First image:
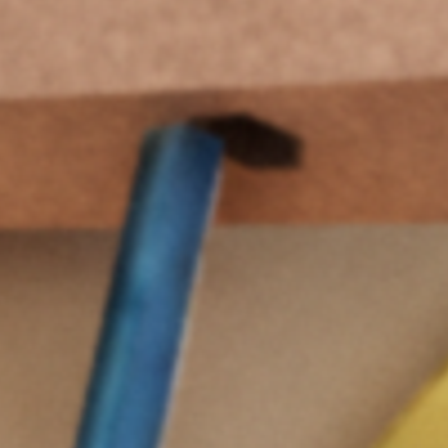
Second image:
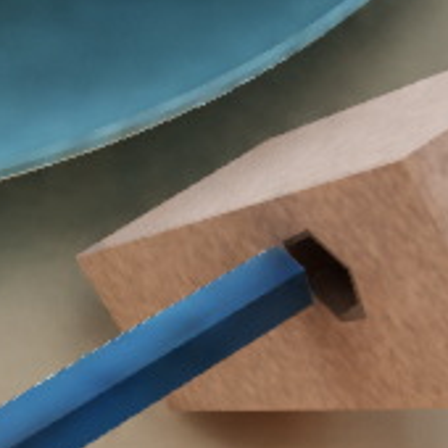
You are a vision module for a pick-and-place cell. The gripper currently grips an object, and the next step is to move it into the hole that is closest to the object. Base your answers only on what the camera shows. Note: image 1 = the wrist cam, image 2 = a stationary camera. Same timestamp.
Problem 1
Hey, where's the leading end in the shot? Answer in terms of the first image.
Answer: (188, 142)
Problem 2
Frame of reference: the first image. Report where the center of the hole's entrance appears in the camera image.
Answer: (250, 142)
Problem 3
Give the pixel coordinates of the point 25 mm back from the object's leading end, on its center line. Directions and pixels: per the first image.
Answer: (129, 408)
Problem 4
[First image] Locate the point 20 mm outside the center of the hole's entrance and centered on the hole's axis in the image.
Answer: (197, 361)
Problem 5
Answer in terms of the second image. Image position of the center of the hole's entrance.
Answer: (325, 276)
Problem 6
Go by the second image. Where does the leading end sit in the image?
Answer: (289, 274)
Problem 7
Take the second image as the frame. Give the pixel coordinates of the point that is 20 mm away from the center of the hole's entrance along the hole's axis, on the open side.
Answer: (146, 397)
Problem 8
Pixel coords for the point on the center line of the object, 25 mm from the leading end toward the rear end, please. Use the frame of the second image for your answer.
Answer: (65, 410)
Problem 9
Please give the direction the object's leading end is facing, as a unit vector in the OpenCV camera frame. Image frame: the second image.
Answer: [0.71, -0.51, 0.49]
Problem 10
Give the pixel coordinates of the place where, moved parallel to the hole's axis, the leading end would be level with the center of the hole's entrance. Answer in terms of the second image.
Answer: (293, 271)
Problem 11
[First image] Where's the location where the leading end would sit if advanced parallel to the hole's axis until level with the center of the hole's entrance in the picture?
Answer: (189, 137)
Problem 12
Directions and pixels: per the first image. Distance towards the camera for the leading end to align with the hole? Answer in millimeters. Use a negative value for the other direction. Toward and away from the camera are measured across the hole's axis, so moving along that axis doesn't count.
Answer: 1.9
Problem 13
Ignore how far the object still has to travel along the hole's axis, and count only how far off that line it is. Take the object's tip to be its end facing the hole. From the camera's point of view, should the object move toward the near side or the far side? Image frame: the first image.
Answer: Toward the near side.
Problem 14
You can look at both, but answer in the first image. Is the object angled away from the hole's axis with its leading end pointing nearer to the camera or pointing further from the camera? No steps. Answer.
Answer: further
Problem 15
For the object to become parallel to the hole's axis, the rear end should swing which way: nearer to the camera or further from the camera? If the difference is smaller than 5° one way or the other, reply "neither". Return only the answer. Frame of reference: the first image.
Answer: neither
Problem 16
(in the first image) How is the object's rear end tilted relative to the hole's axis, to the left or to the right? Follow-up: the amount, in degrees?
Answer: right, 1°
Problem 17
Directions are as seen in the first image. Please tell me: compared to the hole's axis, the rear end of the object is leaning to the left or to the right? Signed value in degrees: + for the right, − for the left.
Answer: 1
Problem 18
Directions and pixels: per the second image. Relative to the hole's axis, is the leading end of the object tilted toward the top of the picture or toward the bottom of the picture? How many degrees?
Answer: down, 2°
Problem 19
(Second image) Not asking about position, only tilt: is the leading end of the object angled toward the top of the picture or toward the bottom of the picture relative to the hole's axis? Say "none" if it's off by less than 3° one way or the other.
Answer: none
